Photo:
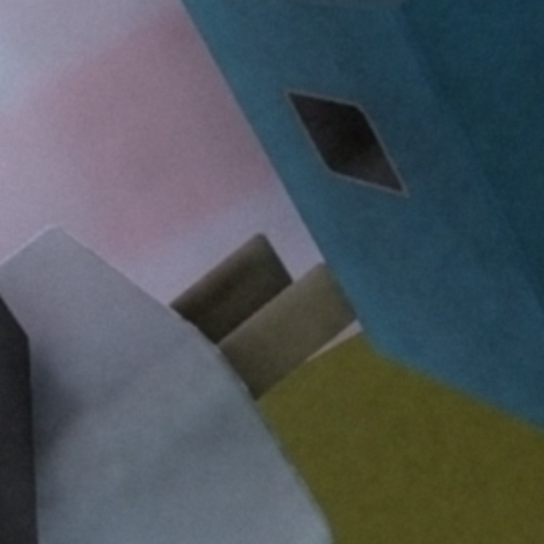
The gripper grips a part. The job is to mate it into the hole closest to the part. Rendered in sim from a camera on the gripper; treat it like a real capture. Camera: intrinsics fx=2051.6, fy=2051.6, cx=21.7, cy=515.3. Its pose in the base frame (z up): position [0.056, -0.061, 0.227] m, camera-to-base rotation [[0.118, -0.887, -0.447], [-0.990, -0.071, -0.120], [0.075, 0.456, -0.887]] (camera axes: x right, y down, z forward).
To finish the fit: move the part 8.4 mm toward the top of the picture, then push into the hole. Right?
No. Tilt the part's rear end 2.0° toward the top of the picture, pivoting on its leading end. Roll it 4.7° counterclockwise, as seen from its rear end. Then make that move, and push it straight in.
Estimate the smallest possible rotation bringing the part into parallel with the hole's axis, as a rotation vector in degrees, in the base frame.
[0, 1, -2]
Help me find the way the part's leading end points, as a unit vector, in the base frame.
[0.61, -0.75, -0.25]
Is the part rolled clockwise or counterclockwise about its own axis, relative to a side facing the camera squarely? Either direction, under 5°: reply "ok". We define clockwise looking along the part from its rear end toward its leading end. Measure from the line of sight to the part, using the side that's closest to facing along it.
clockwise
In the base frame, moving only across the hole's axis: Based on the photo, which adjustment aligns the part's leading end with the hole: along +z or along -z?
-z
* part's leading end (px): (311, 271)
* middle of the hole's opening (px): (343, 140)
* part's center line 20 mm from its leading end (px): (143, 398)
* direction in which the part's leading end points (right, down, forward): [0.80, -0.60, 0.04]
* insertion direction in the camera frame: [0.82, -0.57, 0.07]
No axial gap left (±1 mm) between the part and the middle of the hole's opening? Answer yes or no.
no
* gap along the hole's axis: 9.8 mm
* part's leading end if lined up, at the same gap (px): (260, 198)
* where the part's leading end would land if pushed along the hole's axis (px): (394, 213)
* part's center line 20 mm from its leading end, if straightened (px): (139, 391)
